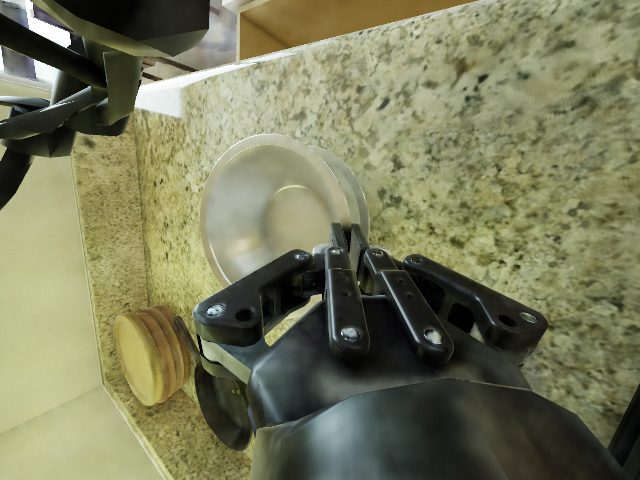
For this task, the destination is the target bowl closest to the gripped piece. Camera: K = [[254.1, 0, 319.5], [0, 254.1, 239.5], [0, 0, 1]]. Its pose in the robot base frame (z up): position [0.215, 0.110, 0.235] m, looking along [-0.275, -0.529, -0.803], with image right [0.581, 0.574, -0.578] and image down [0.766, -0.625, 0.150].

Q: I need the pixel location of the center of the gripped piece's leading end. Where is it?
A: [296, 225]

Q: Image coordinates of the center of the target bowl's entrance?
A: [300, 223]

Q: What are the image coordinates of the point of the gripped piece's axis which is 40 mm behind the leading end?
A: [270, 229]

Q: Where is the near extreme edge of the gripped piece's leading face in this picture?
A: [332, 219]

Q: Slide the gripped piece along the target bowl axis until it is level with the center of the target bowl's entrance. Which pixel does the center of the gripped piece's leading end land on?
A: [300, 224]

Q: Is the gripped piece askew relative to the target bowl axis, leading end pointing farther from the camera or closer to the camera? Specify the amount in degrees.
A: Farther, 9°

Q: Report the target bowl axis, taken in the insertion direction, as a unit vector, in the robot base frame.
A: [0.00, 0.00, -1.00]

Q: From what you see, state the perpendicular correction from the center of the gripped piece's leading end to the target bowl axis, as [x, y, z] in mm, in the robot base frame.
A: [-1.4, 0.8, 0.0]

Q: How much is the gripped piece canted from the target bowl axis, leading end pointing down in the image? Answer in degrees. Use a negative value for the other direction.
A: 0
